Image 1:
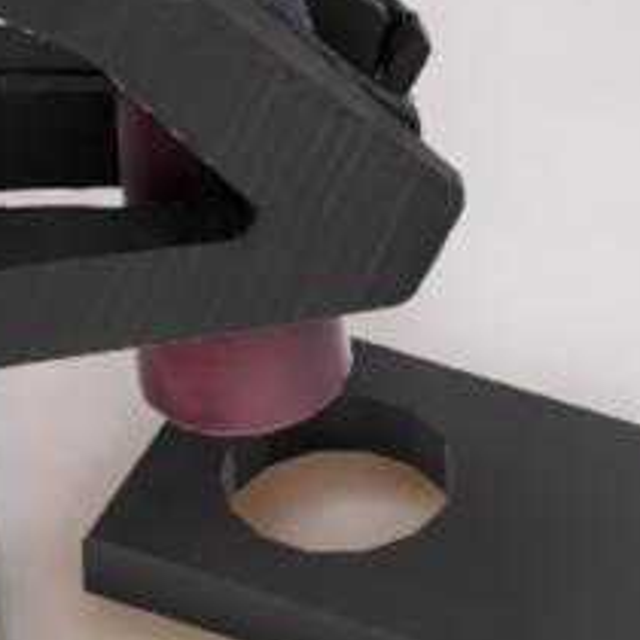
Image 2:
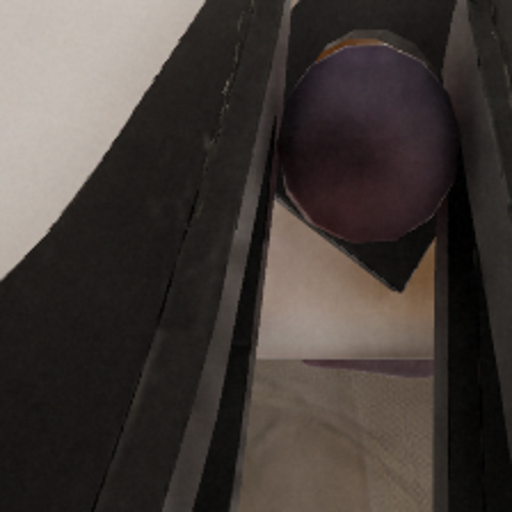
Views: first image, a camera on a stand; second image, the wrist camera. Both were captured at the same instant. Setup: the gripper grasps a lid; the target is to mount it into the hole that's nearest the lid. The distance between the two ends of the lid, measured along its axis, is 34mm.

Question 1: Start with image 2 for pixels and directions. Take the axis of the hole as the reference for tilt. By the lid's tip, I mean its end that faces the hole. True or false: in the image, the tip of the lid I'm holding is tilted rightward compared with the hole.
True
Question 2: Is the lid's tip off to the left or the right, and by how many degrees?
The right, 8°
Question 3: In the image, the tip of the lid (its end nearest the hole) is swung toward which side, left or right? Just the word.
right
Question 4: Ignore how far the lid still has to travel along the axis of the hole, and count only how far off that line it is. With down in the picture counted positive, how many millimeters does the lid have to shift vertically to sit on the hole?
-7 mm
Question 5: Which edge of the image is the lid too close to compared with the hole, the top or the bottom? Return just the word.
bottom
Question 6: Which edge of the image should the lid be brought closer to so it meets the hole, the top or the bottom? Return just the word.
top
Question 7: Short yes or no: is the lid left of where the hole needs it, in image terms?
Yes
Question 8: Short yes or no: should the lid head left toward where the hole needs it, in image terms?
No
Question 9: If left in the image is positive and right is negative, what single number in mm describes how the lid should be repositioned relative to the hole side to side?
-4 mm
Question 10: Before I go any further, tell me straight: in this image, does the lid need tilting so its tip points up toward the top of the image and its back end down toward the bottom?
No
